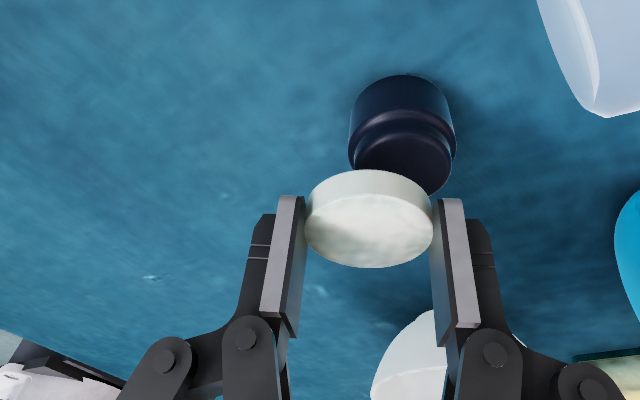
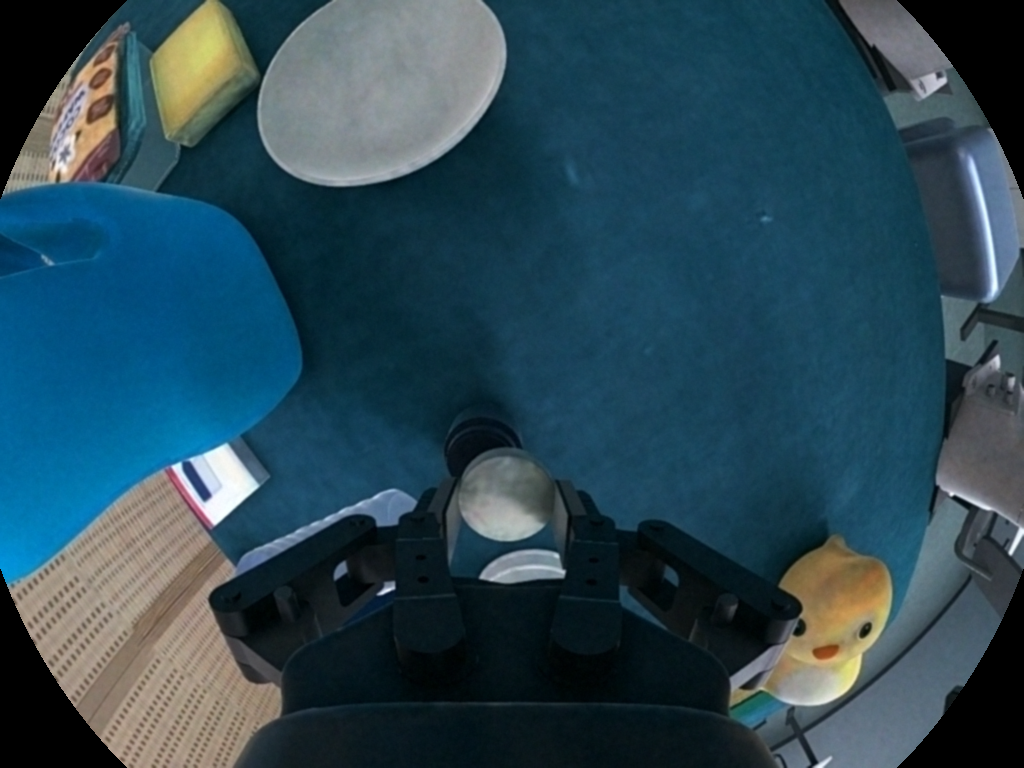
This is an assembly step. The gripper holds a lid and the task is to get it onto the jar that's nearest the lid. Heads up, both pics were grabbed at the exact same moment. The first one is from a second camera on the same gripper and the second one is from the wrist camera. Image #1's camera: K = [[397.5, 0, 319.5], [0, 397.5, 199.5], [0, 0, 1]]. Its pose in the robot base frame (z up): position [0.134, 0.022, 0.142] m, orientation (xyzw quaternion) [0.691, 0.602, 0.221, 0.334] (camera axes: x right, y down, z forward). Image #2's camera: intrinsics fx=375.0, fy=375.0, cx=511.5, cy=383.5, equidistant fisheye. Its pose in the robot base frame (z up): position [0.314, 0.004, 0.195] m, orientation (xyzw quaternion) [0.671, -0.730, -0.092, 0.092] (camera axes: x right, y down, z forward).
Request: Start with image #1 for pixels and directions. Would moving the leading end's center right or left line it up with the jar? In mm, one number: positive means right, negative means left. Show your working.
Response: Leading end at [367, 210], jar at [402, 172]
Gap along the axis ≈ 20.1 mm
Pushed straight on, it lands at [368, 168]
Its miss has a component of 33.6 px left
Scale that way ≈ 2.83 px/mm
Offset = 33.6 / 2.83 = 11.9 mm
Answer: 11.9
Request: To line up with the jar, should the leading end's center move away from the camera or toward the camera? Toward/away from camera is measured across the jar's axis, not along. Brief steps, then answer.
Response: Image #1: leading end at [367, 210], jar at [402, 172]
Image #2: leading end at [506, 490], jar at [481, 464]
Let g be the gap along the axis, d the offset away from image #1's camera, and s the offset to the right in image #1
s ≈ -11.9 mm
In image #1 it looks 11.4 mm out along the axis: 0.68 g + 0.73 d + 0.04 s = 11.4
In image #2 it looks 9.5 mm out along the axis: 0.46 g - 0.87 d + 0.17 s = 9.5
Solving: g = 20.2 mm, d = -2.6 mm
Answer: away
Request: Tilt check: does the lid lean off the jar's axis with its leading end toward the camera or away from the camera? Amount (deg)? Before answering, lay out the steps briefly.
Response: If it were straight, the lid would be seen about 48° from end-on
It's seen about 53° from end-on
Its tail end leans 53 - 48 = 5° away from the camera, so its leading end points toward the camera
Answer: 5° toward
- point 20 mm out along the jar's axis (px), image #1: [404, 214]
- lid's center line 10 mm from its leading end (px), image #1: [367, 236]
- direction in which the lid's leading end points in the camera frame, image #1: [0.08, -0.78, 0.62]
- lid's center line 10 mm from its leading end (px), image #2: [506, 501]
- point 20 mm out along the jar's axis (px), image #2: [478, 486]
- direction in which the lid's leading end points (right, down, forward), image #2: [-0.01, -0.18, 0.98]
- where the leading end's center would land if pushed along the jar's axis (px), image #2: [507, 468]
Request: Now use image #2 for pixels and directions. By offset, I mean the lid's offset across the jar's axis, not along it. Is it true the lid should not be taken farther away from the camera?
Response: Yes
